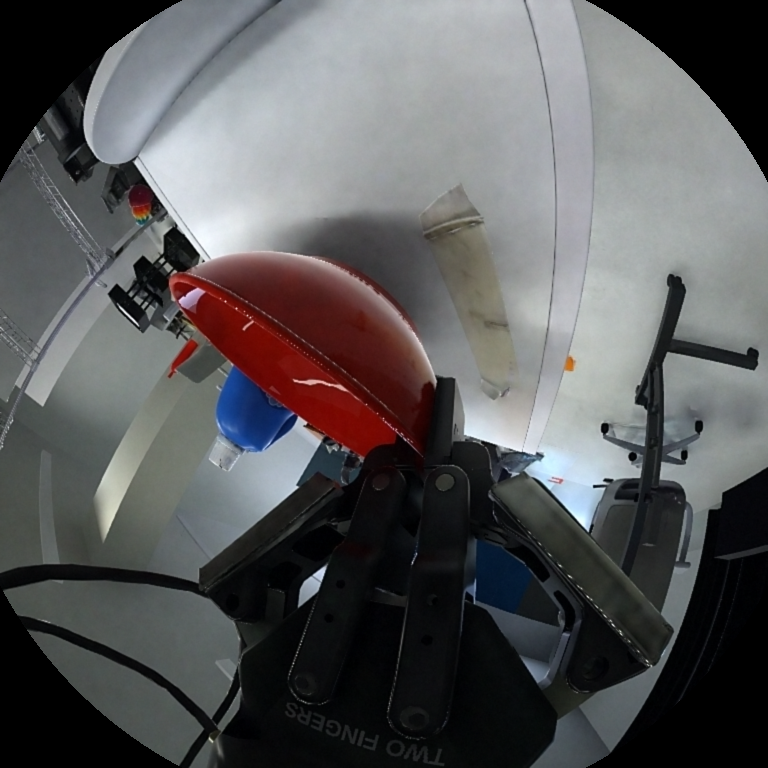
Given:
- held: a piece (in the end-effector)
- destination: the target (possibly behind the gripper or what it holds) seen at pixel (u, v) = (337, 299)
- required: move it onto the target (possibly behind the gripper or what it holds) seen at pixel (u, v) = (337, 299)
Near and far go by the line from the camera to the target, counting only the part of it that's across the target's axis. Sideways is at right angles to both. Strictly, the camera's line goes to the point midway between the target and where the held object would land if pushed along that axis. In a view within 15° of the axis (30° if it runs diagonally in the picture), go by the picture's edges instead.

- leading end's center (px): (351, 320)
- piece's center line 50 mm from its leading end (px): (295, 394)
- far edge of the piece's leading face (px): (333, 341)
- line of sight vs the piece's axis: 65°
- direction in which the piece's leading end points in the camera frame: [0.52, -0.79, 0.32]
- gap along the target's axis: 14 mm
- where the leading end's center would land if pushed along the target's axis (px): (363, 303)
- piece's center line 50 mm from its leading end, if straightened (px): (300, 396)

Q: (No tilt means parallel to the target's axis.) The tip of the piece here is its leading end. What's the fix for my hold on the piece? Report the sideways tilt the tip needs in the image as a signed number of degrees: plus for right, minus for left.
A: -3°

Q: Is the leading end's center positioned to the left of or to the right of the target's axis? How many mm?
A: right, 13 mm

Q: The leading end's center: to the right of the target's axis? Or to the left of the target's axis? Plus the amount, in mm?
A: right, 13 mm

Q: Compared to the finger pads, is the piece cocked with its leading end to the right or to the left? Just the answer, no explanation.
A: right

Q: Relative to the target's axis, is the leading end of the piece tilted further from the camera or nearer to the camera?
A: nearer

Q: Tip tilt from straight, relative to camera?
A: 5° toward the camera.

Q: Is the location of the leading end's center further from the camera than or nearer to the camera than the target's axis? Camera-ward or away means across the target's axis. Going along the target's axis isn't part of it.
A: nearer

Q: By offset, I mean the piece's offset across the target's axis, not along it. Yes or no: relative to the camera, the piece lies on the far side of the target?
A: No
